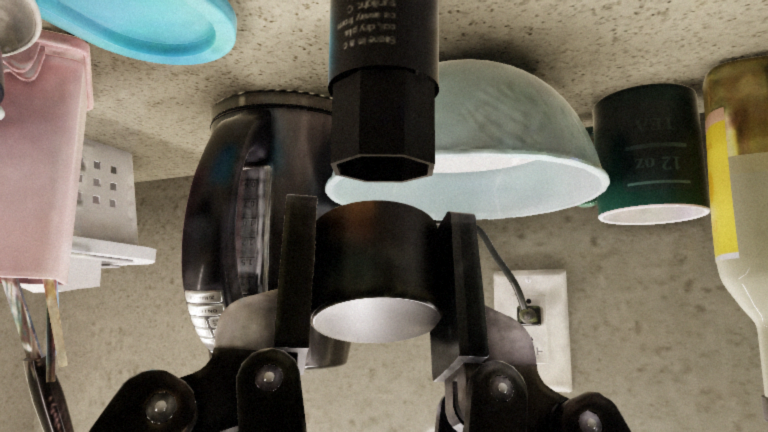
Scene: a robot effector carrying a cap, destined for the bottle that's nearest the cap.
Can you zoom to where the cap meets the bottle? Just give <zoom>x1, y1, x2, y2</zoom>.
<zoom>250, 140, 500, 390</zoom>
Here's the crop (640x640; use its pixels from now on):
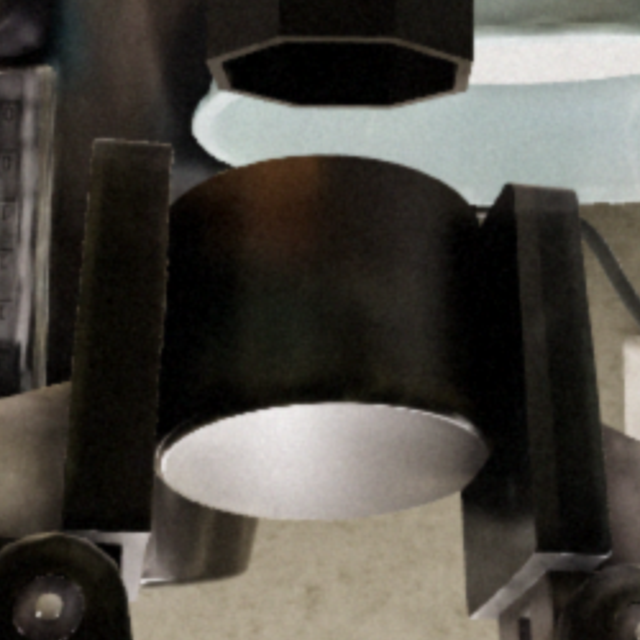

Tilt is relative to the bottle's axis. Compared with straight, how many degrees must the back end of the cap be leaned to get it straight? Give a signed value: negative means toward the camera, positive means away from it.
+20°

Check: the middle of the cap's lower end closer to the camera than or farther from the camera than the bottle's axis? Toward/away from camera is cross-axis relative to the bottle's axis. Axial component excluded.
farther

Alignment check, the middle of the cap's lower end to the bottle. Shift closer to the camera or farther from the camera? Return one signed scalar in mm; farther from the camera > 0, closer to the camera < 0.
-5.7

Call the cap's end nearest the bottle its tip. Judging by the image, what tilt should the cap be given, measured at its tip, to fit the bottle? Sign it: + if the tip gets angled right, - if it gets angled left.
2°

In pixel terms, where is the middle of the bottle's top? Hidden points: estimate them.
[340, 76]

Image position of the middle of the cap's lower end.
[318, 239]

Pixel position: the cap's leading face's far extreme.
[320, 312]

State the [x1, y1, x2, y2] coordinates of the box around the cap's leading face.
[156, 151, 480, 312]

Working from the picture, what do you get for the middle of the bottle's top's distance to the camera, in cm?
14.2 cm

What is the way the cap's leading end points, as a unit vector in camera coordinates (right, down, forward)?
[-0.02, -0.85, 0.52]

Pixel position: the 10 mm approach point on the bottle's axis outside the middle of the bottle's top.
[339, 172]

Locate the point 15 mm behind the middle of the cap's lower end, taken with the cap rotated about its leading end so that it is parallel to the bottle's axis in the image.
[316, 385]

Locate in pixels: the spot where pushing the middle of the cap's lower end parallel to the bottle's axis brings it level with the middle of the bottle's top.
[321, 91]
